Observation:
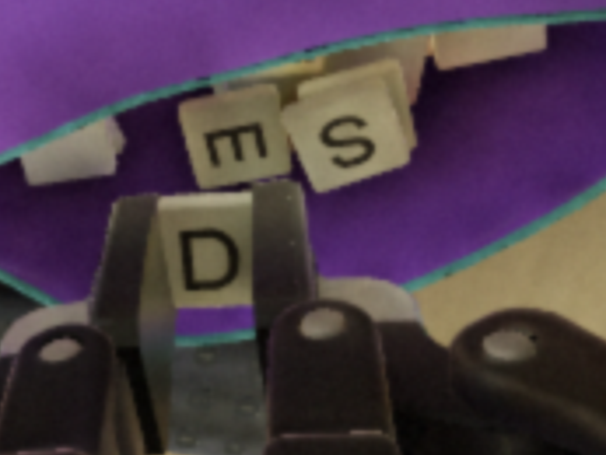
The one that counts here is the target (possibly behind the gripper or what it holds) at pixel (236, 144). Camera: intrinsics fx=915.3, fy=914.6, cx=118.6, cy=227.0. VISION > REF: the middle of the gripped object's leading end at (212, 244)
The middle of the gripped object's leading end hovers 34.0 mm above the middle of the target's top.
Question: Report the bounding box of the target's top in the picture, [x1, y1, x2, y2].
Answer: [176, 92, 293, 192]
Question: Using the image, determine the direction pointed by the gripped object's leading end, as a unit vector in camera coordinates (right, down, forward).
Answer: [0.11, -0.46, 0.88]
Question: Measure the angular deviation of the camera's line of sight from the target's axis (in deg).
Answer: 33
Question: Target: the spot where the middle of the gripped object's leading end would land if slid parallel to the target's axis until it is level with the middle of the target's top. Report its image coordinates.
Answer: (211, 133)
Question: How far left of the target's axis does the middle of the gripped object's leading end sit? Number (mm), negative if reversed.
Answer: 4.7
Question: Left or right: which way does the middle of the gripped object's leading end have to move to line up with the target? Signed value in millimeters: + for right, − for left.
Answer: 4.7
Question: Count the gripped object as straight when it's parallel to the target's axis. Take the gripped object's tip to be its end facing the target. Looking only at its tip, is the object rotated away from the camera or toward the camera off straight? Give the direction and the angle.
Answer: Away from the camera, 10°
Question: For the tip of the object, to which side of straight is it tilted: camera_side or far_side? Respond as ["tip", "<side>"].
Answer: ["tip", "far_side"]
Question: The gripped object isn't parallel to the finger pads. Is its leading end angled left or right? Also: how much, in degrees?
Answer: Can't tell exactly from this view: somewhere between 16° left and 12° right. I'd look again from closer, or from another side.
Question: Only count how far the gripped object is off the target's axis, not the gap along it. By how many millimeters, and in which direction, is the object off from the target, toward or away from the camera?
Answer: 2.9 mm toward the camera
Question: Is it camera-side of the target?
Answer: Yes.
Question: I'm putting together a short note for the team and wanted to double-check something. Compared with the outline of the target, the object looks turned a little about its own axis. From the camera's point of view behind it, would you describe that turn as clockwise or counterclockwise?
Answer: Clockwise
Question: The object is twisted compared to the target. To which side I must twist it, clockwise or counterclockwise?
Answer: Counterclockwise
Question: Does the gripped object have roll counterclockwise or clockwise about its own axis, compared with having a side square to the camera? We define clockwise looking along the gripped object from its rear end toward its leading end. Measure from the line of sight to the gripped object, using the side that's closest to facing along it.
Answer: counterclockwise
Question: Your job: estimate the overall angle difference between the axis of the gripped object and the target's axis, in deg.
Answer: 10
